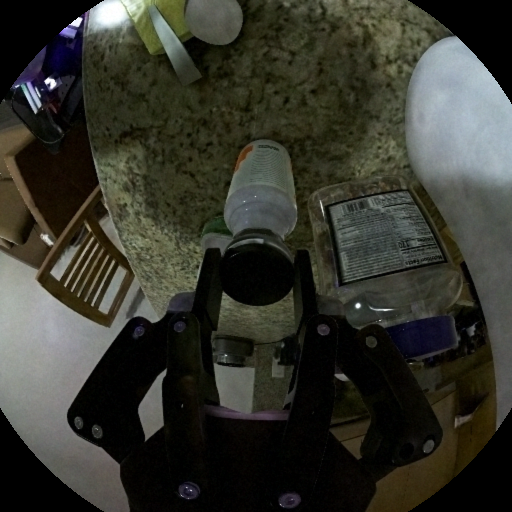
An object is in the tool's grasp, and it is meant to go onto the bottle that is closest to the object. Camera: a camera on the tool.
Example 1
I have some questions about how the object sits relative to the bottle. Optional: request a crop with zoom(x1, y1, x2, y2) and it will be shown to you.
zoom(200, 200, 310, 310)
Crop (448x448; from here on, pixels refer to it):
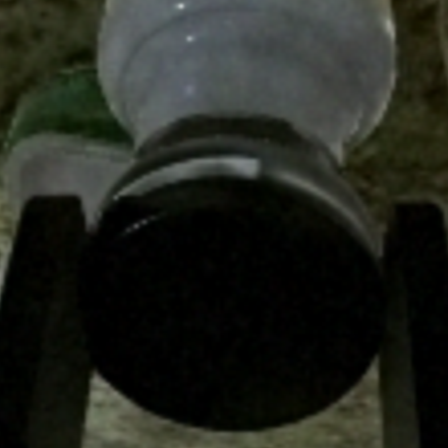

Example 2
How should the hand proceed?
Swing the object's rear end 20° to the far side, pivoting on its leading end. Then slide it straight on.

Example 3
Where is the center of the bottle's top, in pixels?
[236, 184]

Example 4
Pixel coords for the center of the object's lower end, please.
[233, 262]

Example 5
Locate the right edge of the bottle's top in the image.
[343, 192]

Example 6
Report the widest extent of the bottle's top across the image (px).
215 px

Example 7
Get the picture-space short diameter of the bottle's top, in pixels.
133 px

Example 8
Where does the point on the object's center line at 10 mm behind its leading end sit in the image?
[228, 309]

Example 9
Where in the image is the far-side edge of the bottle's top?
[232, 244]

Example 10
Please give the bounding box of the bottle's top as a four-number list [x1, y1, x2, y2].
[129, 110, 344, 244]

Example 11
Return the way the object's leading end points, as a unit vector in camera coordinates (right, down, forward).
[0.06, -0.56, 0.82]

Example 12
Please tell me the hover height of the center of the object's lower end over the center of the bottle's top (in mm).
14.0 mm

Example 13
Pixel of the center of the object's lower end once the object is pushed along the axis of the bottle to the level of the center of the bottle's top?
[239, 183]
